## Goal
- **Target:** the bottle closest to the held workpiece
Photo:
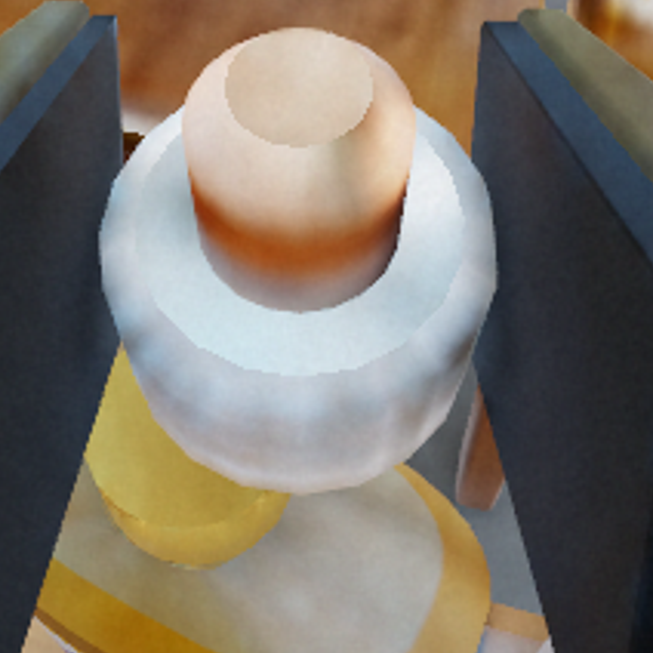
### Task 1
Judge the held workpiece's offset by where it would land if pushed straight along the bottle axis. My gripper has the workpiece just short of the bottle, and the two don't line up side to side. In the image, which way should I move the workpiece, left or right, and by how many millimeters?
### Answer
Left, 12.6 mm
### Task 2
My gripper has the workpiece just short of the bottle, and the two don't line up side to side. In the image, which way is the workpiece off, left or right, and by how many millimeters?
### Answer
Right, 12.6 mm
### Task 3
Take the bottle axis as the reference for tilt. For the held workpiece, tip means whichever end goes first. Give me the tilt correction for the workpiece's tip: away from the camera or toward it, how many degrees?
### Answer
Toward the camera, 2.9°
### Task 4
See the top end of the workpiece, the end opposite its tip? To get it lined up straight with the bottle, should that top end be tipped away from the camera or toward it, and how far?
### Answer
Away from the camera, 2.9 degrees.
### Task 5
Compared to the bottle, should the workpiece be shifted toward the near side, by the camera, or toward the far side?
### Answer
Toward the far side, 5.4 mm.
